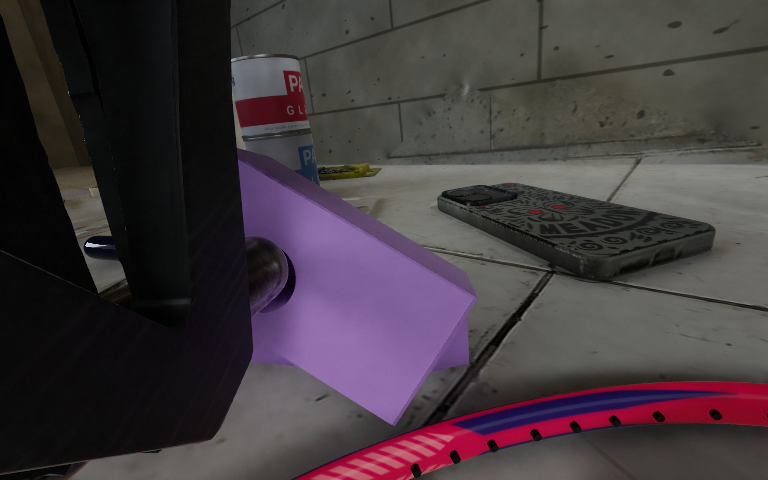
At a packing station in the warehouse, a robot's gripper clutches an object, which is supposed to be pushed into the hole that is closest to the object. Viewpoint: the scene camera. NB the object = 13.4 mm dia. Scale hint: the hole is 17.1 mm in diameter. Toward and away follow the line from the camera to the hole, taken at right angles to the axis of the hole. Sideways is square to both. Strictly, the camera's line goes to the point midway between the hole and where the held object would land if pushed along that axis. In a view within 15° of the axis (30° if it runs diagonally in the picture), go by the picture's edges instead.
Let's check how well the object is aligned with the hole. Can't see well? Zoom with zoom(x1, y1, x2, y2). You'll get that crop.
zoom(200, 160, 390, 350)
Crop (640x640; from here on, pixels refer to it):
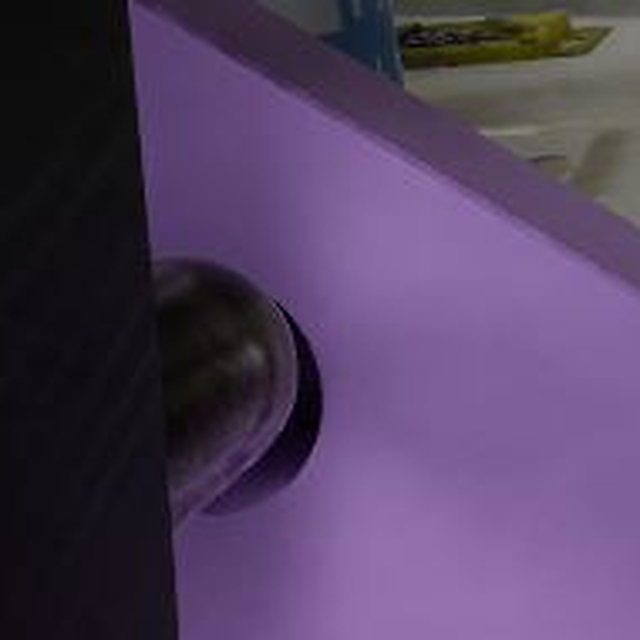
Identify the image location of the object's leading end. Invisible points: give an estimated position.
(211, 351)
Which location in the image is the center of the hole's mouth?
(203, 394)
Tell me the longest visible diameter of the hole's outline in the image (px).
249 px
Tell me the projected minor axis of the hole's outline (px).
228 px
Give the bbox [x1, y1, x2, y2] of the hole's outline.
[87, 271, 322, 514]
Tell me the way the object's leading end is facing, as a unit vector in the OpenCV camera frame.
[0.14, -0.23, 0.96]
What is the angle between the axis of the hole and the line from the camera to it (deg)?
30°
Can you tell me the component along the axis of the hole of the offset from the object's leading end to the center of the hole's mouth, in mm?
9.3 mm
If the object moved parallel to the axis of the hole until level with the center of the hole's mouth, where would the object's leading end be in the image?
(275, 326)
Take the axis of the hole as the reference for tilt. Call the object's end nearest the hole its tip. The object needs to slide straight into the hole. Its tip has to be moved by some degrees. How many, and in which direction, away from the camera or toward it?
3 degrees, away from the camera.
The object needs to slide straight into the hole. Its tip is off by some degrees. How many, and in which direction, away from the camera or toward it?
3 degrees, toward the camera.
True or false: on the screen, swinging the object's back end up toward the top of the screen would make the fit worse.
False
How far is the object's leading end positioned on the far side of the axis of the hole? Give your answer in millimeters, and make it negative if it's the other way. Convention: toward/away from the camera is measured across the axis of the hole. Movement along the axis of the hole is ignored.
-6.8
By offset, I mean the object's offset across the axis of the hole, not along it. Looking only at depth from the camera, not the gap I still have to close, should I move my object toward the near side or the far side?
Toward the far side.
